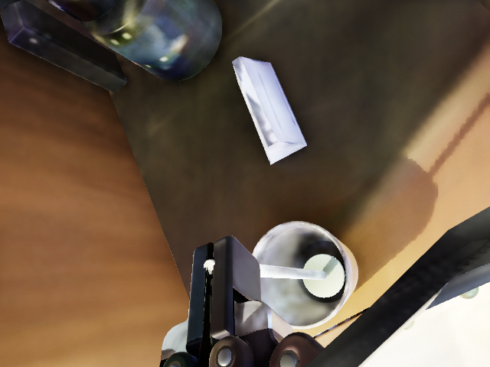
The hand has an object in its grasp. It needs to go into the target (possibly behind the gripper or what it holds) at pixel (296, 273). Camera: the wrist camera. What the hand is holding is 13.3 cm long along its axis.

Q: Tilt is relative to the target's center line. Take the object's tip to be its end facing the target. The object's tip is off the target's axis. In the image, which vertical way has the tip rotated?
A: Down
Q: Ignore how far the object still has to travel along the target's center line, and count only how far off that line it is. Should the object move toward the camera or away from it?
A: away
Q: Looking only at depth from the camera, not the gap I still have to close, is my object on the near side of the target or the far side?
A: It's on the near side.
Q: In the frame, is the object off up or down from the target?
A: down
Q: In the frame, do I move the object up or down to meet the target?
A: up
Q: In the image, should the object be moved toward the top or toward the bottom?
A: Top
